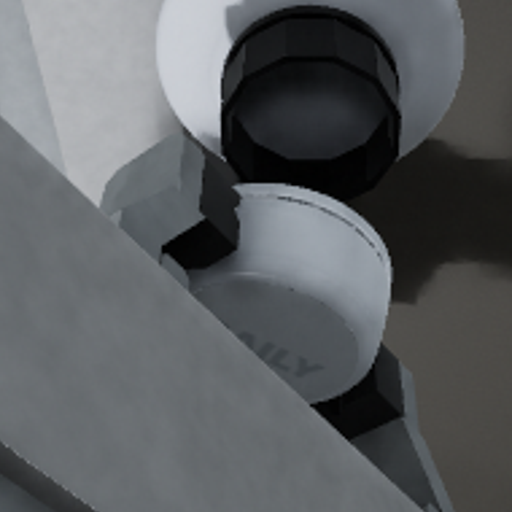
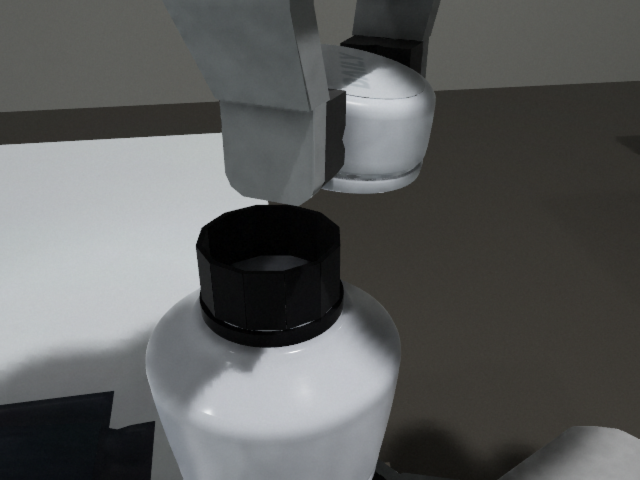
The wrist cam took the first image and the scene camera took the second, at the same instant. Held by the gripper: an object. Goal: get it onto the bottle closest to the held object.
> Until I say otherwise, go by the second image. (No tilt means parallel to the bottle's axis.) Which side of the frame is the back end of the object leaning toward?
Right

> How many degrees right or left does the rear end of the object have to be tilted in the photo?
11° left.

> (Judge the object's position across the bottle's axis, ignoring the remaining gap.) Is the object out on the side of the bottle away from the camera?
Yes

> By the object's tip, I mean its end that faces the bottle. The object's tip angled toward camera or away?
away

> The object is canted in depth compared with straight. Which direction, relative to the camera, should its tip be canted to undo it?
Toward the camera

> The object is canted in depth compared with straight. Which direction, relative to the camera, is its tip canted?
Away from the camera

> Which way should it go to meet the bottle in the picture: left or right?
Left

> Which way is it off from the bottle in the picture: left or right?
Right
